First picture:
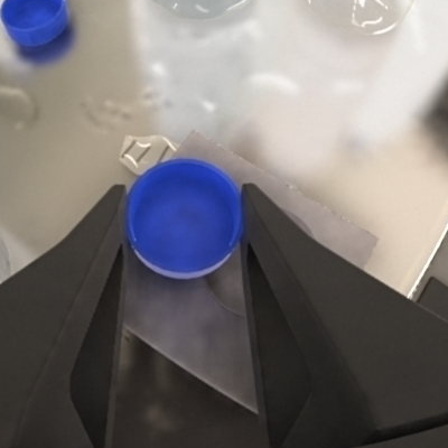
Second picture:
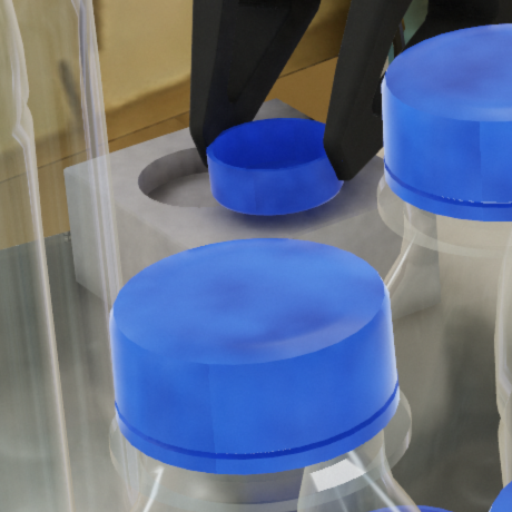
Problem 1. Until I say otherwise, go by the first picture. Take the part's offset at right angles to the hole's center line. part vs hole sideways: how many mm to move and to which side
22 mm, right

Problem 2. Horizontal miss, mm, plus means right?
-22 mm

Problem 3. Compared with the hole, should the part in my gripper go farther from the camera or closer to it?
It should go closer to the camera.

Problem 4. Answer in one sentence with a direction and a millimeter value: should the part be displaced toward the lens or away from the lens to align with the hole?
It should be displaced 3 mm toward the lens.

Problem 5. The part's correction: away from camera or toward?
Toward the camera.
